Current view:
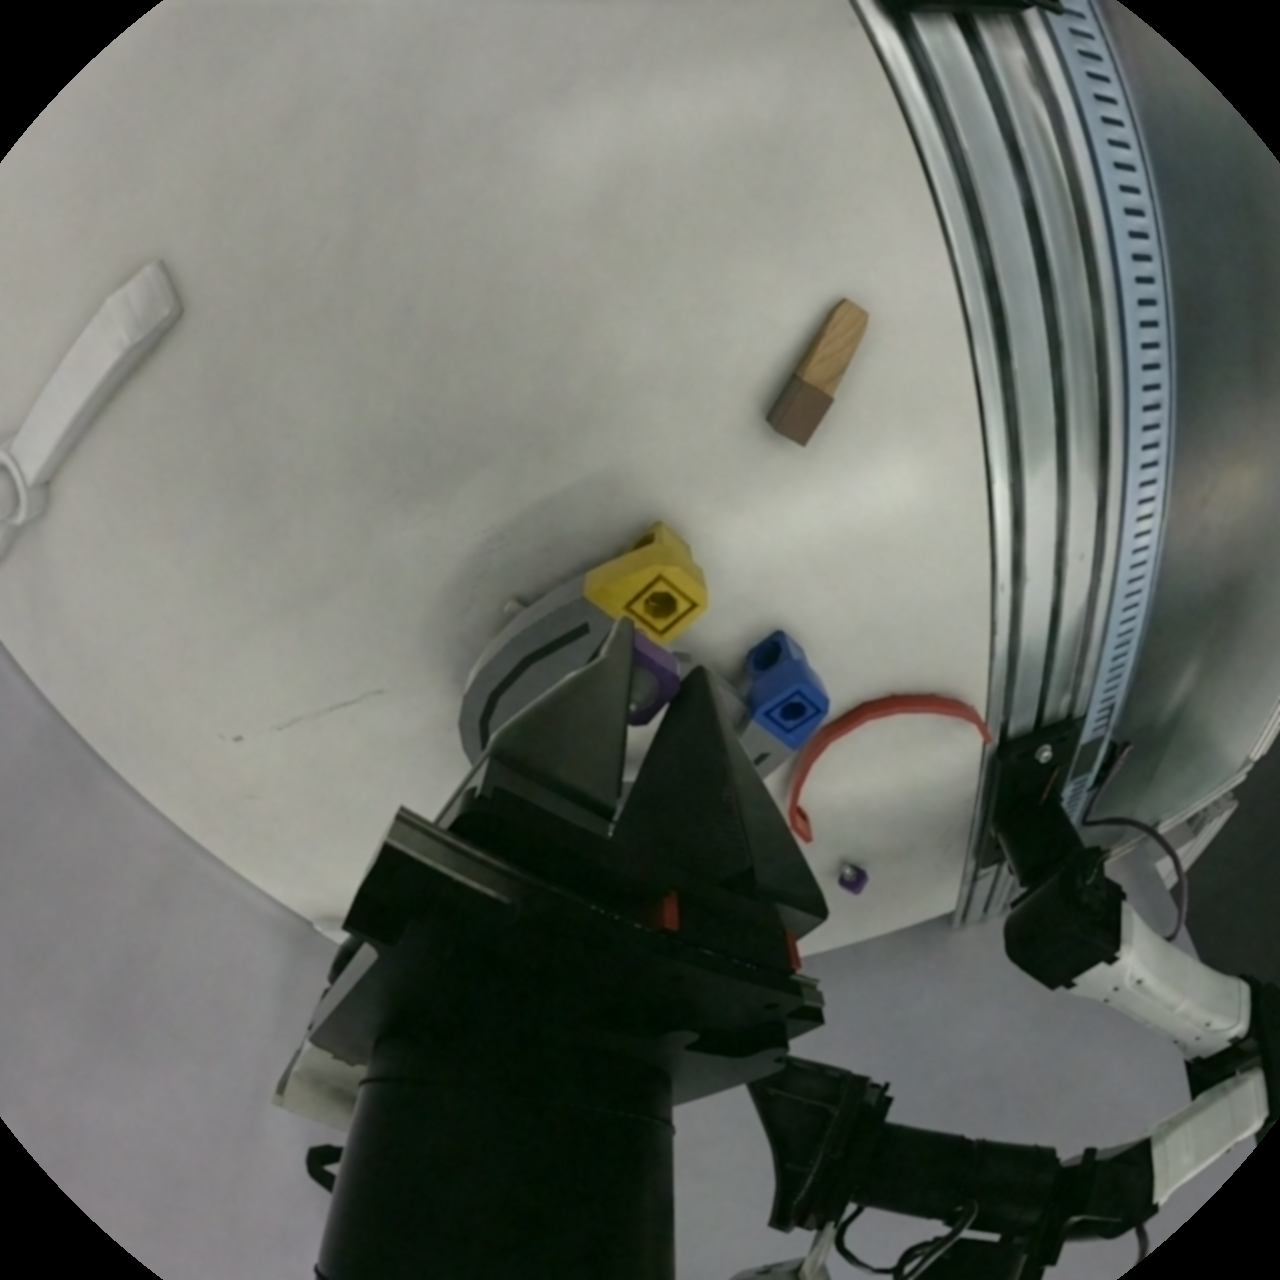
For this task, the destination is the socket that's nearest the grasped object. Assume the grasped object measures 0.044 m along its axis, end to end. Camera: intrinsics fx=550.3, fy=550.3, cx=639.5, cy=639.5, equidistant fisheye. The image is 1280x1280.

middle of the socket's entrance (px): (660, 606)
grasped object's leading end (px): (637, 634)
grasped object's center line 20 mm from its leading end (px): (634, 663)
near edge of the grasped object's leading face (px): (636, 625)
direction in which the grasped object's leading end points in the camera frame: [0.03, -0.44, 0.90]
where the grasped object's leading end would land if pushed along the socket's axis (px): (636, 597)
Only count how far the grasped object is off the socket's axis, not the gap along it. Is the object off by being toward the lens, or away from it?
Toward the lens, 4.2 mm.
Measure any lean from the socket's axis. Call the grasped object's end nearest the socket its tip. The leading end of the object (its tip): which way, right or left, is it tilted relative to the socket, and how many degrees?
Right, 2.1°
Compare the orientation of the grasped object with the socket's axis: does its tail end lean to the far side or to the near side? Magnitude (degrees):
near side, 11.9 degrees
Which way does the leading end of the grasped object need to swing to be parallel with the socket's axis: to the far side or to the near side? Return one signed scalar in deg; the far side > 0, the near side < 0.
-11.9
